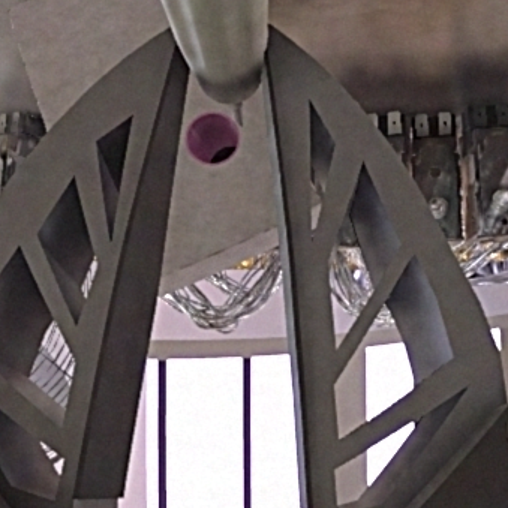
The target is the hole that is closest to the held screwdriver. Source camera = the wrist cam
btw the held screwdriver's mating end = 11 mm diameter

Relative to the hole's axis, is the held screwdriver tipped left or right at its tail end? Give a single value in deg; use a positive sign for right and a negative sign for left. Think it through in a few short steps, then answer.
Leading end at (239, 124)
50 mm back along its center line: (224, 45)
If it were straight, that would be at (207, 49)
The difference has a component of 17.4 px right
At about 6.78 px/mm, that's 17.4 / 6.78 = 2.6 mm
Its tail end leans asin(2.6 / 50) = 3° that way, so its leading end points left
So: 3

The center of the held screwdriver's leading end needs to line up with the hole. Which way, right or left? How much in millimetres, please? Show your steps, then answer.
Leading end at (239, 124), hole at (212, 138)
Gap along the axis ≈ 15.3 mm
Pushed straight in, it lands at (245, 138)
Its miss has a component of 33.3 px right
Scale that way ≈ 4.33 px/mm
Offset = 33.3 / 4.33 = 7.7 mm
So: Left, 7.7 mm
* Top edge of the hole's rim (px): (213, 113)
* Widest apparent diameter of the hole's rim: 51 px
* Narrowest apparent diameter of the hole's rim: 49 px
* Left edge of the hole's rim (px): (187, 137)
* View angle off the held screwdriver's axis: 14 degrees
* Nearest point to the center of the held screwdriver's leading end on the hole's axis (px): (203, 123)
